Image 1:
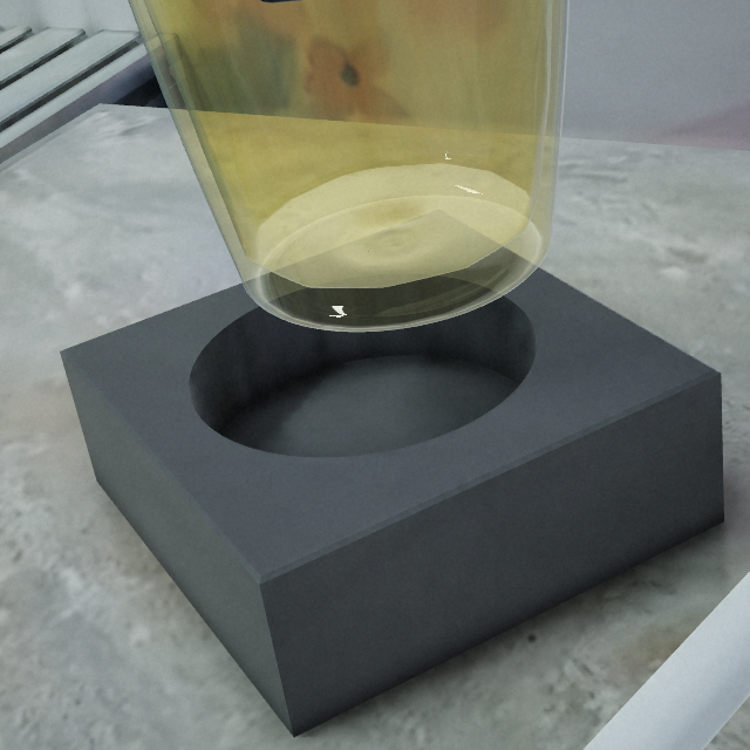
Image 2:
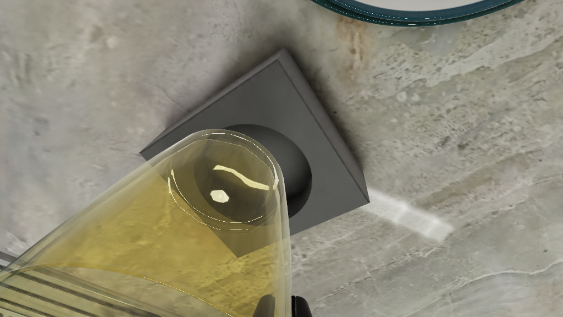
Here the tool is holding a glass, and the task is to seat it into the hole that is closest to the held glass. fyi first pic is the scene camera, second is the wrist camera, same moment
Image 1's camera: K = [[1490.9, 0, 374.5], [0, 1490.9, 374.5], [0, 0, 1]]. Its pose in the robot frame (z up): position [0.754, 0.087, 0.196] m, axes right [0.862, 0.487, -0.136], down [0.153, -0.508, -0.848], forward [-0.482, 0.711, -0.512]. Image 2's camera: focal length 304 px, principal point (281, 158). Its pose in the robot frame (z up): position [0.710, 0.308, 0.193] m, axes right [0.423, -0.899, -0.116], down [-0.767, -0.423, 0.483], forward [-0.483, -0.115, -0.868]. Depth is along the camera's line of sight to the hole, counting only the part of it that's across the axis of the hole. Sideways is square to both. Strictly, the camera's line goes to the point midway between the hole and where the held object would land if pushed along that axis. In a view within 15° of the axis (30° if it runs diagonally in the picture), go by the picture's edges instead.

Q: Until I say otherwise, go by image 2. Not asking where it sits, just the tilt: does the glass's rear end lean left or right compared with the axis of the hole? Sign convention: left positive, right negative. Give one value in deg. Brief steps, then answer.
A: Leading end at (226, 181)
50 mm back along its center line: (191, 254)
If it were straight, that would be at (190, 253)
The difference has a component of 1.3 px right
At about 2.65 px/mm, that's 1.3 / 2.65 = 0.5 mm
Its rear end leans asin(0.5 / 50) = 1° that way, so its leading end points left
Final answer: -1

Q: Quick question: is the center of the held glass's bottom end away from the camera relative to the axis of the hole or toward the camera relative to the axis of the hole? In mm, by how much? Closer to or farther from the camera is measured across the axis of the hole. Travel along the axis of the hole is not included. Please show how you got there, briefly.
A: Image 2: leading end at (226, 181), hole at (252, 179)
Image 1: leading end at (396, 257), hole at (361, 356)
Let g be the gap along the axis, d the offset away from image 2's camera, and s the offset to the right in image 2
s ≈ -12.5 mm
In image 2 it looks 5.4 mm out along the axis: 0.58 g + 0.82 d + 0.05 s = 5.4
In image 1 it looks 18.2 mm out along the axis: 0.87 g + 0.27 d - 0.42 s = 18.2
Solving: g = 16.1 mm, d = -4.1 mm
Final answer: Toward, 4.1 mm
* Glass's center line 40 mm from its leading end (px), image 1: (366, 65)
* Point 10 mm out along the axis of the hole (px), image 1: (354, 312)
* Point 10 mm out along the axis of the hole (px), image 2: (248, 189)
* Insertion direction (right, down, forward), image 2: [0.12, -0.48, 0.87]
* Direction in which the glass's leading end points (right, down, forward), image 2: [0.11, -0.49, 0.86]
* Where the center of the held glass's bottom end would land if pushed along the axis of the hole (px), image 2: (234, 165)
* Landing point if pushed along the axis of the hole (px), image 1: (407, 328)

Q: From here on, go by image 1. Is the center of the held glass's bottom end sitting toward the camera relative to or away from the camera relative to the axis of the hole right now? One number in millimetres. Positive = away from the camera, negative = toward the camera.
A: 8.6

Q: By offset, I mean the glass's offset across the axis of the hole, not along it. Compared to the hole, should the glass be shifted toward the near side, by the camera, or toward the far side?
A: Toward the near side, 8.6 mm.
